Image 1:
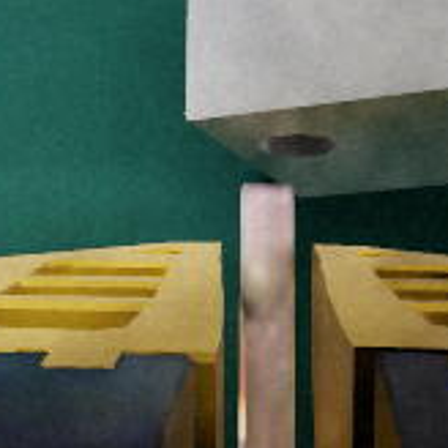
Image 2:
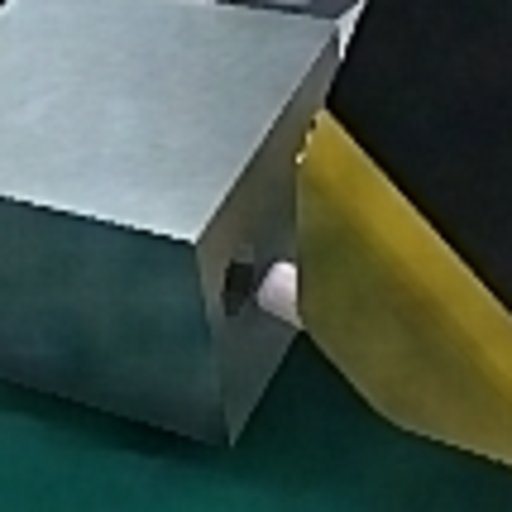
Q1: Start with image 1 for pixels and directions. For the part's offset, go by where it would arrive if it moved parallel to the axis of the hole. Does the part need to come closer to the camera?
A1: No.

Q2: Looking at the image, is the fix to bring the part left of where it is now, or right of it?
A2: The fix is to bring it right.

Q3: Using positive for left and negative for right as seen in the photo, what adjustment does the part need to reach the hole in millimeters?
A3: -3.3 mm

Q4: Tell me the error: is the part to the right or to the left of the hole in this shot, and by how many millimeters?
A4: To the left, 3.3 millimeters

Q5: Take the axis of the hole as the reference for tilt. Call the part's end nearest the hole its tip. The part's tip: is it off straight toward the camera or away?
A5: Toward, by 15°.

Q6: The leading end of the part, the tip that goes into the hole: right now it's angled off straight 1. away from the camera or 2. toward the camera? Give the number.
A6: 2

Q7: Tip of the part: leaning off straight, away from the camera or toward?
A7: Toward
